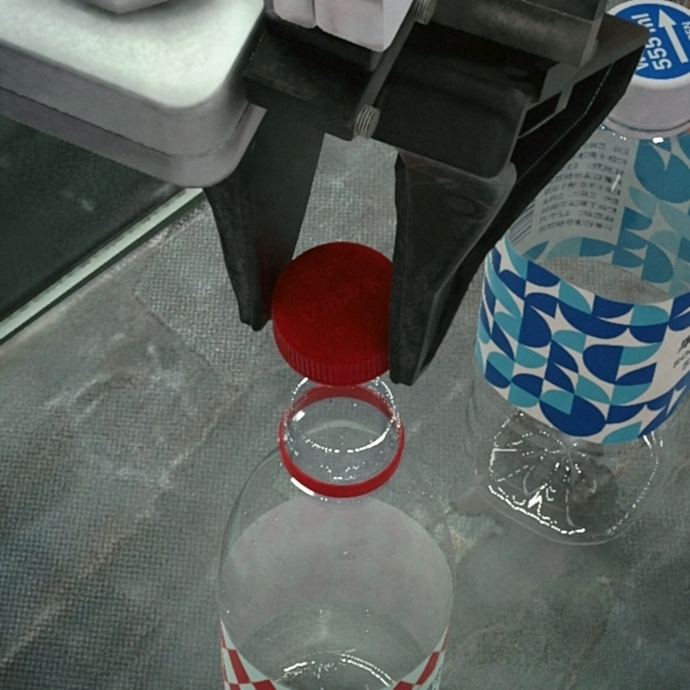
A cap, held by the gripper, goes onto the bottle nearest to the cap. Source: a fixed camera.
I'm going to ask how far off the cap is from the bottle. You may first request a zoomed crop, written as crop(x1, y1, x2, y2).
crop(130, 230, 440, 540)
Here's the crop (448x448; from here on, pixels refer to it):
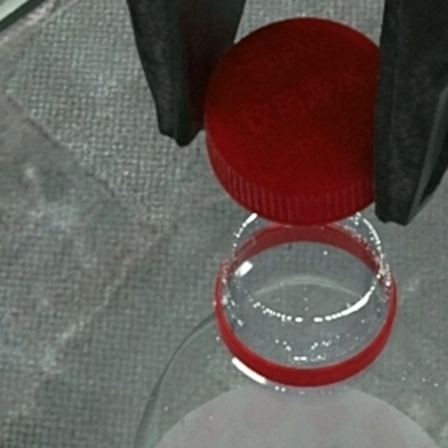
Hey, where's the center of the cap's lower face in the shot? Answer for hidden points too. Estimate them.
(306, 135)
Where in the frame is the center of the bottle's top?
(307, 257)
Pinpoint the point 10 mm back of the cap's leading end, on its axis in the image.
(303, 103)
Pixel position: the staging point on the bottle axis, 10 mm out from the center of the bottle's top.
(309, 220)
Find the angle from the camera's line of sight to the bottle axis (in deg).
33.0 degrees
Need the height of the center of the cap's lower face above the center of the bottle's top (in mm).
33.9 mm
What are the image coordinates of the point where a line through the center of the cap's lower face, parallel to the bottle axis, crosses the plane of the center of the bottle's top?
(302, 264)
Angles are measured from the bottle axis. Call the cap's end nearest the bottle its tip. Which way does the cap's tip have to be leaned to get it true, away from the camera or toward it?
Toward
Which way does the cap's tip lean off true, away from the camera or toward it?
Away
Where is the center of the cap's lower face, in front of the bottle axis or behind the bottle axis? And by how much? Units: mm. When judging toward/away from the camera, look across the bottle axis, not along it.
in front, 1.4 mm
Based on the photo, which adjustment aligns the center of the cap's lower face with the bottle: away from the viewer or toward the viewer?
away
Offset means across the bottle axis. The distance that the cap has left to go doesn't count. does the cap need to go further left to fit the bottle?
no
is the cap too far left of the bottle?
yes
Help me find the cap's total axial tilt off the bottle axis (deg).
9.6 degrees
